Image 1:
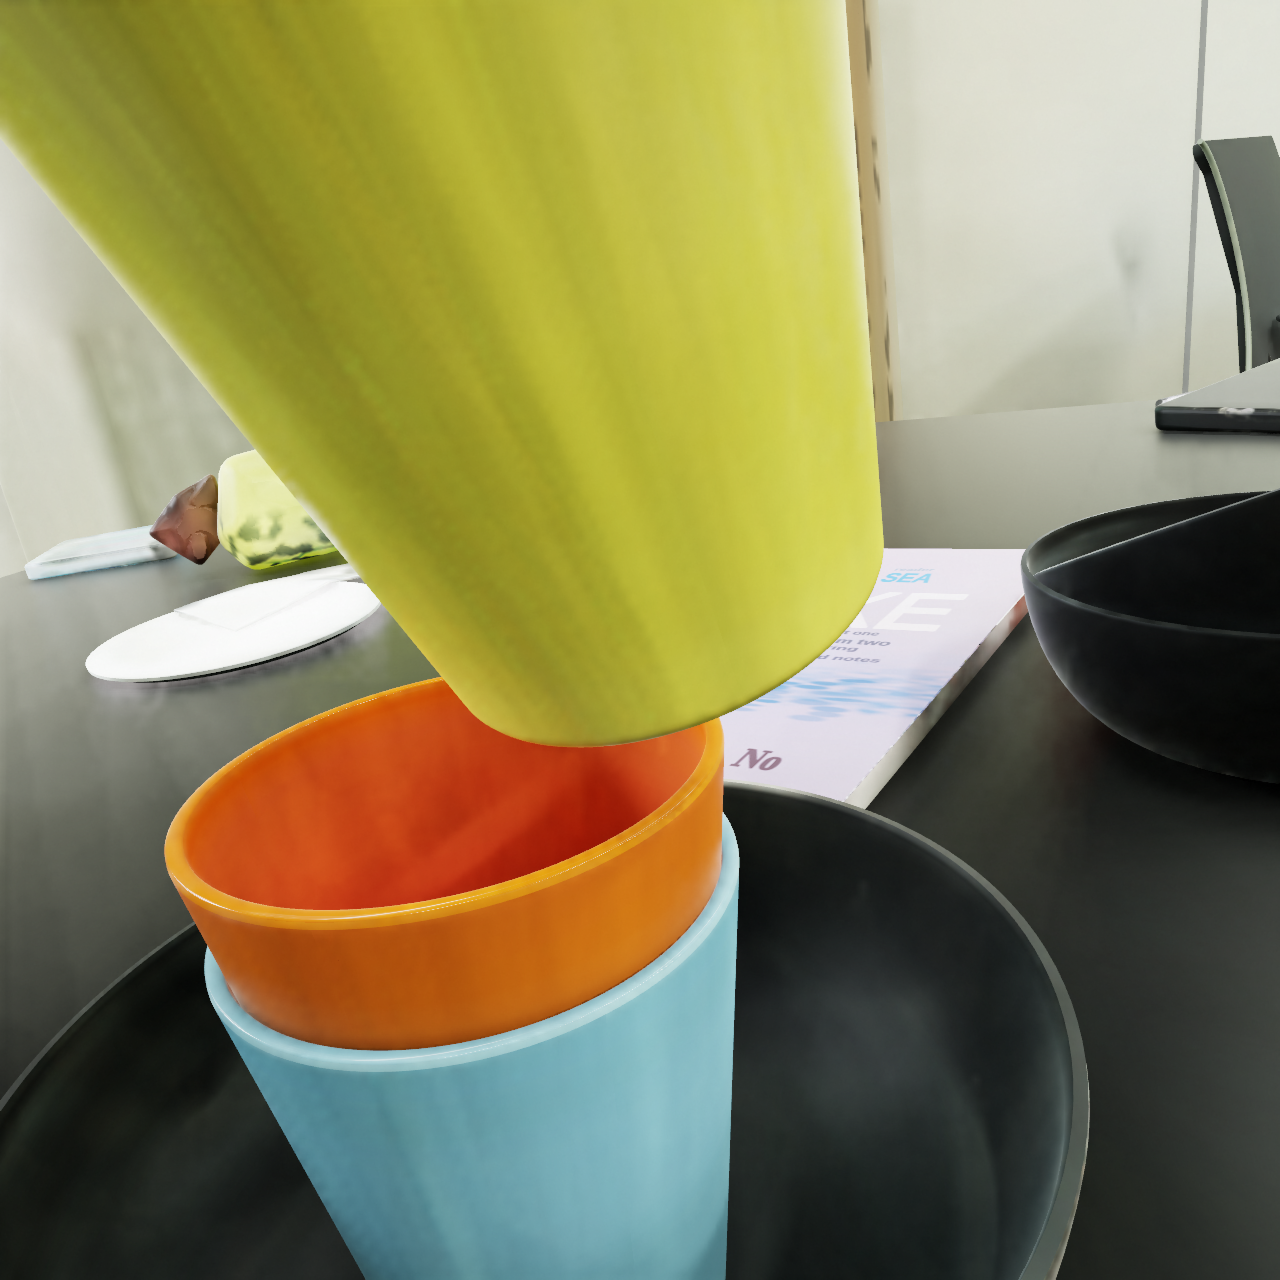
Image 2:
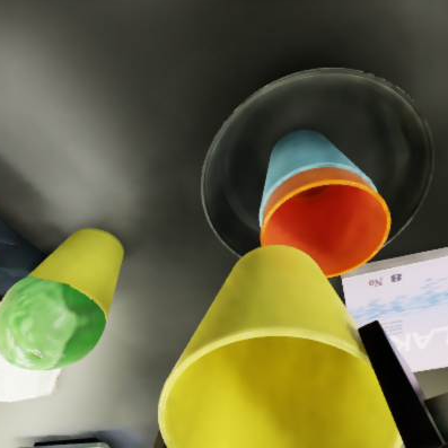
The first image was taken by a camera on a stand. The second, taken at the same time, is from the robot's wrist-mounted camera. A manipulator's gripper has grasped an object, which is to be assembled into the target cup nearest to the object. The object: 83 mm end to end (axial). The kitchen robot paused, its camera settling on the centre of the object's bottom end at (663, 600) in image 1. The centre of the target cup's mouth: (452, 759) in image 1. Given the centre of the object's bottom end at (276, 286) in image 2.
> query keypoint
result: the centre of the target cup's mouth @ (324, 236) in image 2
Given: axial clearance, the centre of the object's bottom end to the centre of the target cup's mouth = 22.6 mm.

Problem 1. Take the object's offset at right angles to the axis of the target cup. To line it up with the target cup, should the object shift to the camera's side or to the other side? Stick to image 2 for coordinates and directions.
the camera's side

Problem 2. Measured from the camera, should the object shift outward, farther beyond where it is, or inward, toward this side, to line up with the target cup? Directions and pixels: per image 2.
Inward

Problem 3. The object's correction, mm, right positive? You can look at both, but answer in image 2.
33.6 mm

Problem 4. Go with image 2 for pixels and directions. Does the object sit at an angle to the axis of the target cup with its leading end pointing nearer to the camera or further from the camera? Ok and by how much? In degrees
further, 19°

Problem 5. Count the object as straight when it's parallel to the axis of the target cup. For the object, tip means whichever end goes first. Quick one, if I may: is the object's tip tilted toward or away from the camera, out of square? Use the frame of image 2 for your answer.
Away
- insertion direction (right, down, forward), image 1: [0.14, 0.94, 0.32]
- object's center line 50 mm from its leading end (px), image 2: (277, 351)
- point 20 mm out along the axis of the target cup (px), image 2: (331, 260)
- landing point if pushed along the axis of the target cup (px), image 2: (273, 258)
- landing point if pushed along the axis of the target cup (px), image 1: (687, 763)
